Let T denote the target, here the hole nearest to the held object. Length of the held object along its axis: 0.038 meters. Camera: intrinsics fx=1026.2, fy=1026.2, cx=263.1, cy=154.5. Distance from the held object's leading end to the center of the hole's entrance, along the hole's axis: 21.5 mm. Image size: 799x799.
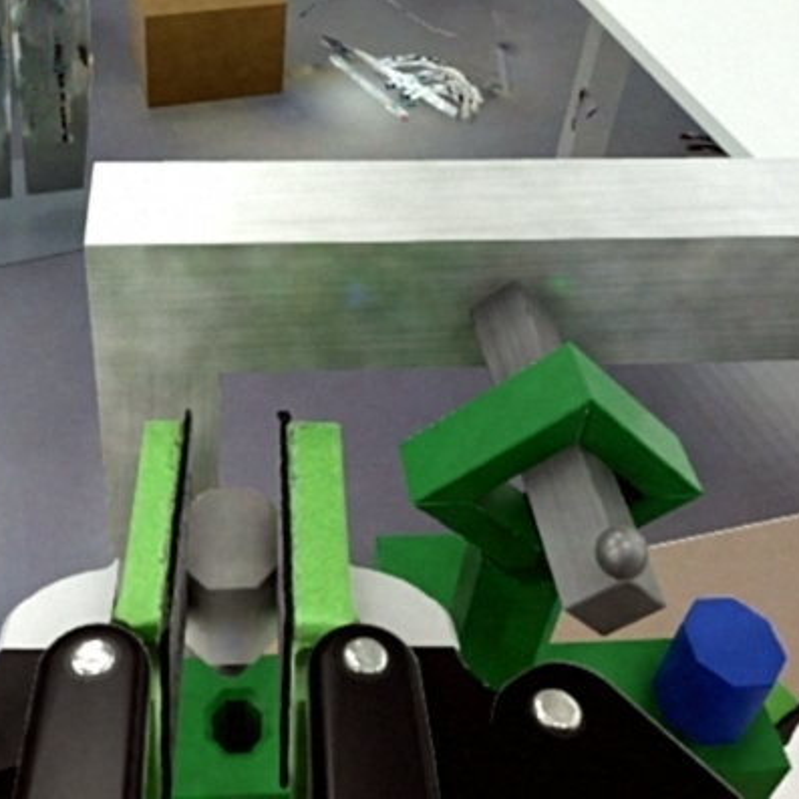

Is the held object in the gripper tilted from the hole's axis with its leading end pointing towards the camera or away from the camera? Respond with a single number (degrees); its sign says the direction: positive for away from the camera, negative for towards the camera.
2
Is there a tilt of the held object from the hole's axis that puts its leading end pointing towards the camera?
no
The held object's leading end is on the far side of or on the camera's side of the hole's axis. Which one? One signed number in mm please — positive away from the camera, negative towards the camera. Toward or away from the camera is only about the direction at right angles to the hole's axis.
-2
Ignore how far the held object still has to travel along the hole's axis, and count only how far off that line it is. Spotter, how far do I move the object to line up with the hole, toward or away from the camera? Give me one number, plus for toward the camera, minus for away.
-2 mm
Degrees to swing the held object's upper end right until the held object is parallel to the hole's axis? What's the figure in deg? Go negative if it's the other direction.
1
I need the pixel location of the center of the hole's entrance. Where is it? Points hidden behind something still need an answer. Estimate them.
(237, 721)
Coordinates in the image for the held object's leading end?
(229, 667)
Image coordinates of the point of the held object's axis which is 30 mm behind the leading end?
(230, 566)
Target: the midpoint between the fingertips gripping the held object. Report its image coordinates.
(231, 490)
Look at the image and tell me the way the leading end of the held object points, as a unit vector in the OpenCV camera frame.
[-0.02, 0.79, 0.61]
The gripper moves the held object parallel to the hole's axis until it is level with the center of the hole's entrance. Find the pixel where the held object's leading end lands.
(227, 730)
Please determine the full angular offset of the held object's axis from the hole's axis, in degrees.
2 degrees
